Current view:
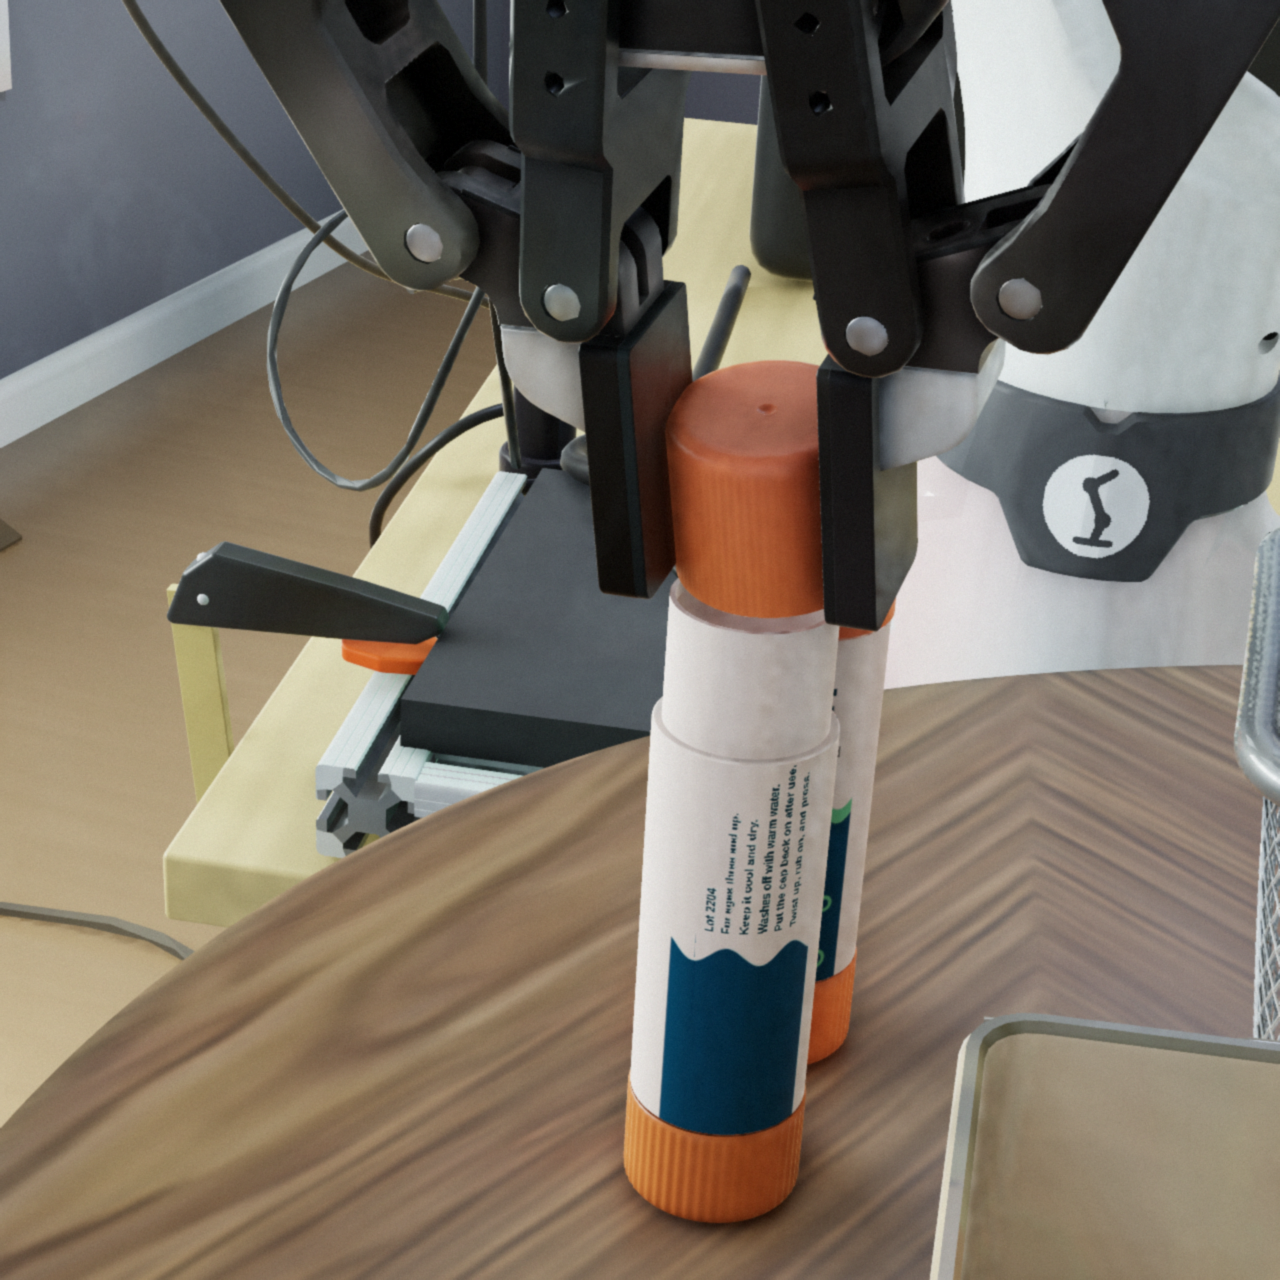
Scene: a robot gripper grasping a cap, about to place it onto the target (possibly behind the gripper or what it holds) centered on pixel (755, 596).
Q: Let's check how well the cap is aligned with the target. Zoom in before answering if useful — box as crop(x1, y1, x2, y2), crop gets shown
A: crop(590, 240, 1030, 680)
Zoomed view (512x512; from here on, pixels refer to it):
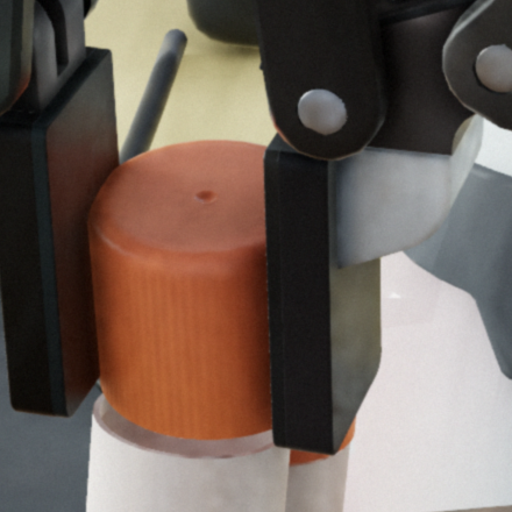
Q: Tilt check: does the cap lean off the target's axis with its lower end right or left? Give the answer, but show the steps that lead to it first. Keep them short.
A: Lower end at (216, 372)
20 mm back along its center line: (207, 229)
If it were straight, that would be at (229, 213)
The difference has a component of 20.8 px left
At about 8.71 px/mm, that's 20.8 / 8.71 = 2.4 mm
Its top leans asin(2.4 / 20) = 7° that way, so its lower end points right
Final answer: right
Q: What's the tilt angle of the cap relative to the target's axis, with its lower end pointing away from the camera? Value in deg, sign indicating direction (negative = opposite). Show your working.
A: If it were straight, the cap would be seen about 67° from end-on
It's seen about 55° from end-on
Its top leans 67 - 55 = 12° towards the camera, so its lower end points away from the camera
Final answer: 12
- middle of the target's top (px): (192, 414)
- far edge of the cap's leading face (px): (218, 306)
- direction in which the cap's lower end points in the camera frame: [0.08, 0.80, 0.60]
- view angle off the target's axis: 66°
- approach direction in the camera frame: [-0.05, 0.90, 0.43]
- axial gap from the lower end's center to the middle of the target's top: 5.7 mm
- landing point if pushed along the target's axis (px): (212, 416)
